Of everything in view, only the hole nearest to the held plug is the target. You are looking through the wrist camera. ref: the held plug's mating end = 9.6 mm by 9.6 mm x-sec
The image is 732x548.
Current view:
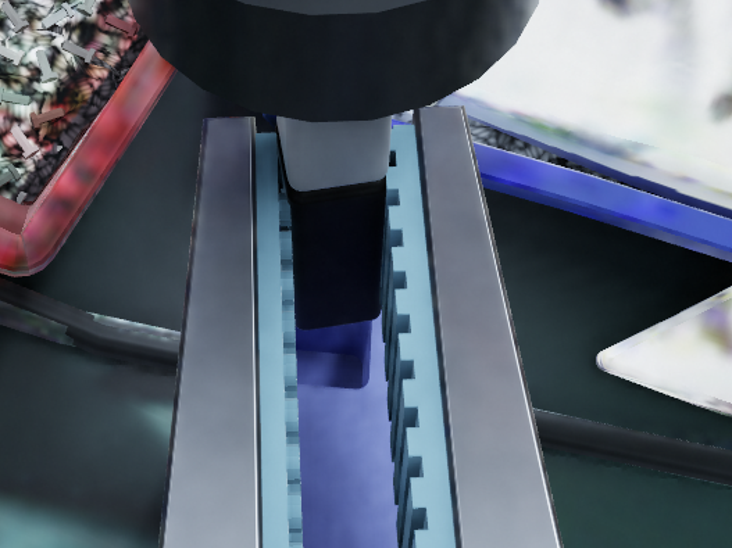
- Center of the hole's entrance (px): (323, 343)
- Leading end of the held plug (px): (331, 289)
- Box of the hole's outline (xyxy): [272, 297, 372, 390]
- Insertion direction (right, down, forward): [-0.04, 0.60, 0.80]
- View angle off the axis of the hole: 29°
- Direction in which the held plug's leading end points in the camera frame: [0.03, 0.55, 0.83]
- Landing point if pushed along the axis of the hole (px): (320, 365)
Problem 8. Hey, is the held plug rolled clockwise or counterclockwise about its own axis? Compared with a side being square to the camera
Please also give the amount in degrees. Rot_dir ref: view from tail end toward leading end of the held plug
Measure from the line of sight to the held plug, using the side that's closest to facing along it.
10° counterclockwise
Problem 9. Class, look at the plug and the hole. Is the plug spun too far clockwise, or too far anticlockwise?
anticlockwise
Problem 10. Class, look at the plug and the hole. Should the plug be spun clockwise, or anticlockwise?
clockwise
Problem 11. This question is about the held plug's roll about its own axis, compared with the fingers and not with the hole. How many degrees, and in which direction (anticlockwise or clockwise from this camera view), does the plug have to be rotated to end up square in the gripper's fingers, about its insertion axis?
7°, clockwise
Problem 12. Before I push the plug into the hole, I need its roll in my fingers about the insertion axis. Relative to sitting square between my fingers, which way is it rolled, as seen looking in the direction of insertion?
Counterclockwise
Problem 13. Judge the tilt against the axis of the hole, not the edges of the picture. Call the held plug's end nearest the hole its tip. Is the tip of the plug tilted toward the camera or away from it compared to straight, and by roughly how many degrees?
Away from the camera, 4°
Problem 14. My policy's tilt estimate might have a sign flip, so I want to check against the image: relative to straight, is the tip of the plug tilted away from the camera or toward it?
The tip is tilted away from the camera.
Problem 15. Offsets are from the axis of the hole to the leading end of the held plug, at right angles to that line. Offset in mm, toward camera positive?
3.0 mm
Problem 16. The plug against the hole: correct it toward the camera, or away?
away
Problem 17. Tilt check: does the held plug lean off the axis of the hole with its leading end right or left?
Right
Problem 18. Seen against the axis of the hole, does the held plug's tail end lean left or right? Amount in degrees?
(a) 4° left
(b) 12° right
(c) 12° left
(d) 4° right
a
